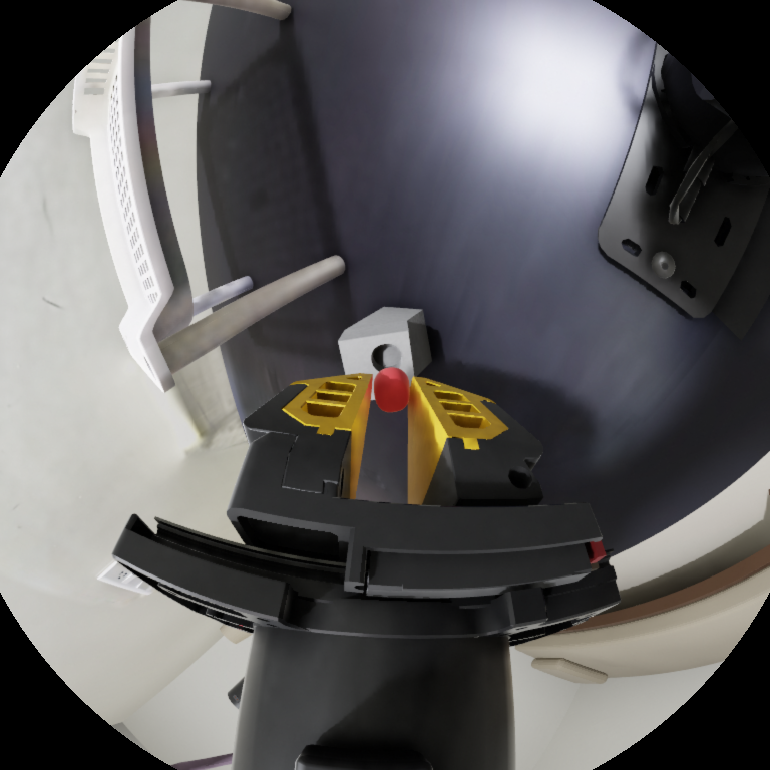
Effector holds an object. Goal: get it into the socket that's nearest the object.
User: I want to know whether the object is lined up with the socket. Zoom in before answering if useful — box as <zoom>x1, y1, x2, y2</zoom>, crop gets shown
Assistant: <zoom>330, 320, 440, 430</zoom>
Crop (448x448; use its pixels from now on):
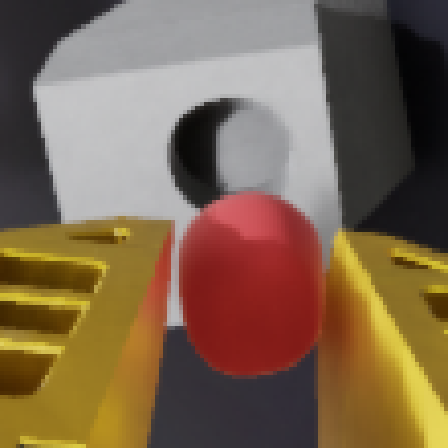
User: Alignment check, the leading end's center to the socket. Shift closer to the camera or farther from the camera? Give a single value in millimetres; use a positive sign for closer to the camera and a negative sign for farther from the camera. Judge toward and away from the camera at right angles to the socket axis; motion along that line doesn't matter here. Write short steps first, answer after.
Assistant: Leading end at [250, 258], socket at [231, 158]
Gap along the axis ≈ 33.7 mm
Pushed straight in, it lands at [253, 155]
Its miss has a component of 3.3 px closer to the camera
Scale that way ≈ 6.84 px/mm
Offset = 3.3 / 6.84 = 0.5 mm
Answer: -0.5
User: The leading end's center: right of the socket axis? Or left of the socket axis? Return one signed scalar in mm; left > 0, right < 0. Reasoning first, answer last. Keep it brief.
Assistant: Leading end at [250, 258], socket at [231, 158]
Gap along the axis ≈ 33.7 mm
Pushed straight in, it lands at [253, 155]
Its miss has a component of 22.0 px right
Scale that way ≈ 7.29 px/mm
Offset = 22.0 / 7.29 = 3.0 mm
Answer: -3.0
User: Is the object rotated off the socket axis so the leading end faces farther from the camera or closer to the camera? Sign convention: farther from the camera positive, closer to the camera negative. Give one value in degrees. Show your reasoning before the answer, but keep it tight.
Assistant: If it were straight, the object would be seen about 25° from end-on
It's seen about 23° from end-on
Its back end leans 25 - 23 = 2° closer to the camera, so its leading end points farther from the camera
Answer: +2
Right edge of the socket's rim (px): [296, 161]
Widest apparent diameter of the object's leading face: 144 px
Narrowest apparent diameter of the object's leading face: 131 px
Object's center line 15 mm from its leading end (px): [252, 316]
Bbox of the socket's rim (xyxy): [168, 97, 294, 216]
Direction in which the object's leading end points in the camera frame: [0.01, -0.39, 0.92]
